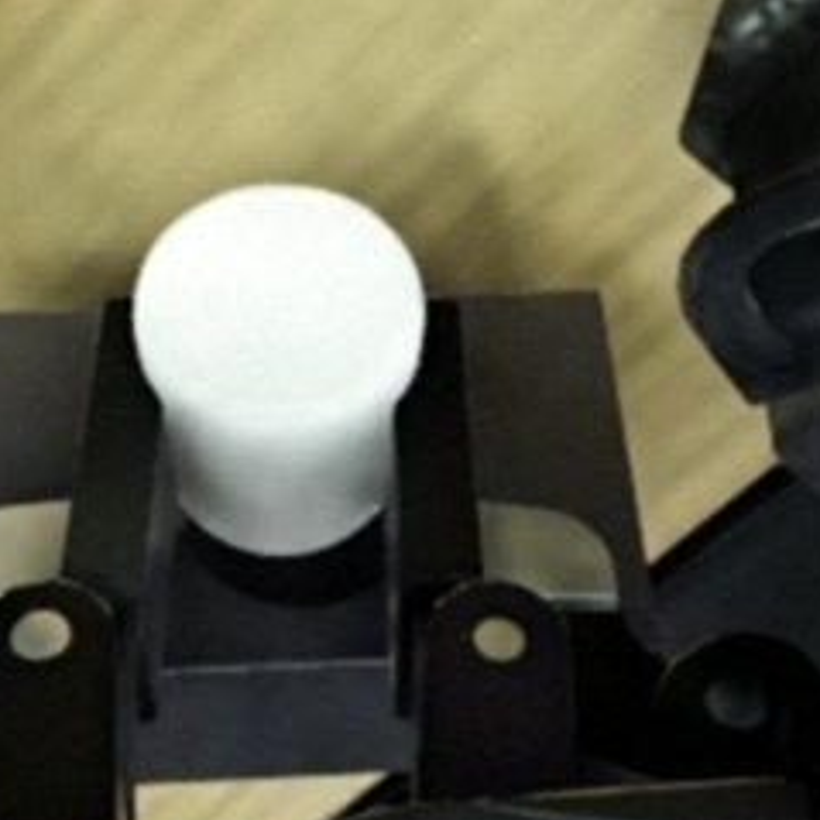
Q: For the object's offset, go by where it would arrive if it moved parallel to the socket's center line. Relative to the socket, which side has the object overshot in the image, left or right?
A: Left
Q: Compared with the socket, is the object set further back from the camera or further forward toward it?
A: Further back
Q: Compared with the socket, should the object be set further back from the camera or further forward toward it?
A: Further forward
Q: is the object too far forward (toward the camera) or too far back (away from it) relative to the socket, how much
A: too far back, 1.7 mm
